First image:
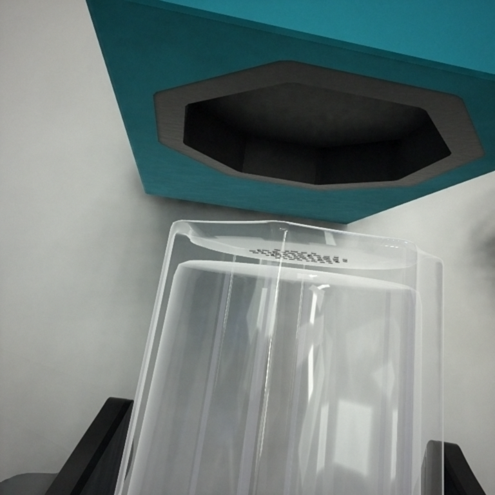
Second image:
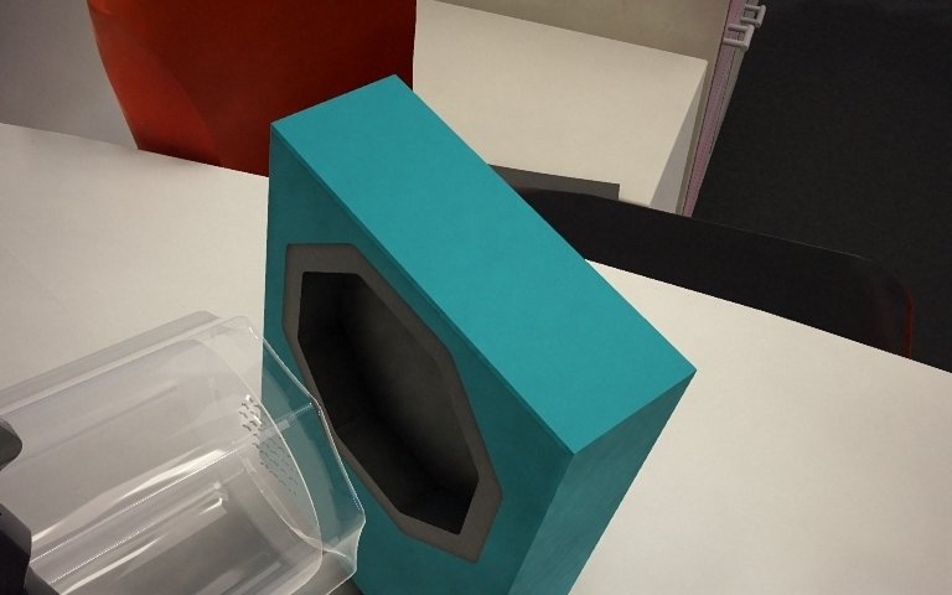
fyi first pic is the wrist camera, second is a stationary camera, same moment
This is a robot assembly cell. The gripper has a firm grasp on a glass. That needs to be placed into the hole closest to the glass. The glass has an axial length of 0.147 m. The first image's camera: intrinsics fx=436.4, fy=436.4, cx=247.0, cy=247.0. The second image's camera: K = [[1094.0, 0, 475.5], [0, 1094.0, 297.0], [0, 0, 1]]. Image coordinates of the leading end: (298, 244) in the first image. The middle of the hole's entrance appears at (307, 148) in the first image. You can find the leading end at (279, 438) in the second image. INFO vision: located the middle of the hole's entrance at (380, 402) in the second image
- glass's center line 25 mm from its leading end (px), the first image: (288, 342)
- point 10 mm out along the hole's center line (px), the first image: (304, 183)
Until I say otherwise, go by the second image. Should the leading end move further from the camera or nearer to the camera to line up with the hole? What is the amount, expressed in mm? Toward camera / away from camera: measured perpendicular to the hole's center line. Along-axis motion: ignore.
5.7 mm further
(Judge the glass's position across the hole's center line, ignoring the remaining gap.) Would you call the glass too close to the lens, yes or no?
Yes
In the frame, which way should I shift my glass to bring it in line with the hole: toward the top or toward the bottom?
bottom
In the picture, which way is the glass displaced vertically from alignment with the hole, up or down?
Up
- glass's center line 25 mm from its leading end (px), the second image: (182, 494)
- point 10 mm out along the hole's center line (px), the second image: (346, 421)
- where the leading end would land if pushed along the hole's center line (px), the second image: (379, 382)
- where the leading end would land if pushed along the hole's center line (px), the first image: (310, 139)
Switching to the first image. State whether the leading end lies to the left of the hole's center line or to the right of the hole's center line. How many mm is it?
0.4 mm right
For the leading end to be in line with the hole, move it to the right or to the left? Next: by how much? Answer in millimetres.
0.4 mm left
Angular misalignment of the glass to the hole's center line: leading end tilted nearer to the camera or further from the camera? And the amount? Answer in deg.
1 degree nearer
